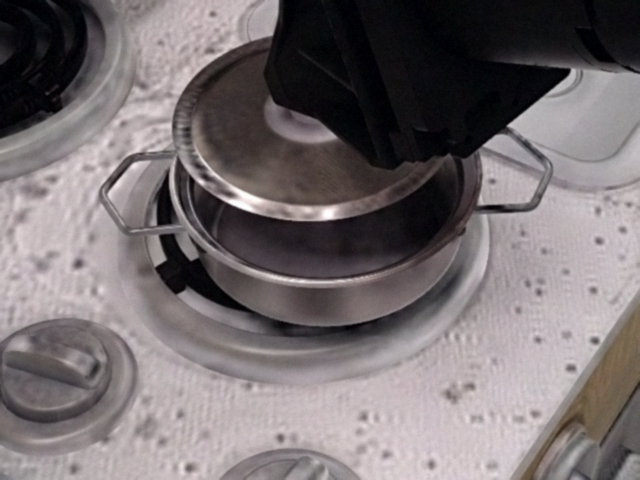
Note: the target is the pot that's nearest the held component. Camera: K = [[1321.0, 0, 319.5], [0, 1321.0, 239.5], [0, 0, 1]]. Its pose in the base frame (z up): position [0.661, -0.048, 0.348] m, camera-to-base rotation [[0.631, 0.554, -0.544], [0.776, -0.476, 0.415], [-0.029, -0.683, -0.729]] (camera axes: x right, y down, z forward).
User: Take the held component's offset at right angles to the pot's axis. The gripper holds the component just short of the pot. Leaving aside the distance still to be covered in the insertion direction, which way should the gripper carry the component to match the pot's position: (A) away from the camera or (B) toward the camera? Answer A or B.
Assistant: B

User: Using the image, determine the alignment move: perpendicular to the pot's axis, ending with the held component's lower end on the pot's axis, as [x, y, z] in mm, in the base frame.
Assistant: [18.1, -9.9, 0.0]

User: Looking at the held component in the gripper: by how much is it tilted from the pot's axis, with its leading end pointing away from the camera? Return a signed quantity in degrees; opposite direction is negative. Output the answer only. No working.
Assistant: 0

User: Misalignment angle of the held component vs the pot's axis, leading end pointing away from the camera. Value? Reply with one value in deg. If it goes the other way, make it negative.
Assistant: 0

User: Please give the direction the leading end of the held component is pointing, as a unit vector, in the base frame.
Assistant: [-0.01, -0.01, -1.00]

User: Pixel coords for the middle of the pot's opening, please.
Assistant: [325, 166]

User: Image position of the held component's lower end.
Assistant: [313, 119]

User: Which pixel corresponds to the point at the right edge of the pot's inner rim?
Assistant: [475, 160]

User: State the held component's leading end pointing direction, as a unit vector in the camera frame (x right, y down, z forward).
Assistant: [0.02, 0.68, 0.73]

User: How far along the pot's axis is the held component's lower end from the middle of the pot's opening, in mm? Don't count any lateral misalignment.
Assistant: 2.4 mm

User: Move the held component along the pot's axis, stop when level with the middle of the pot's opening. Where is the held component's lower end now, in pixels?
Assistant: [313, 125]

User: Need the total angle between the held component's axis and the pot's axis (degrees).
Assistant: 1
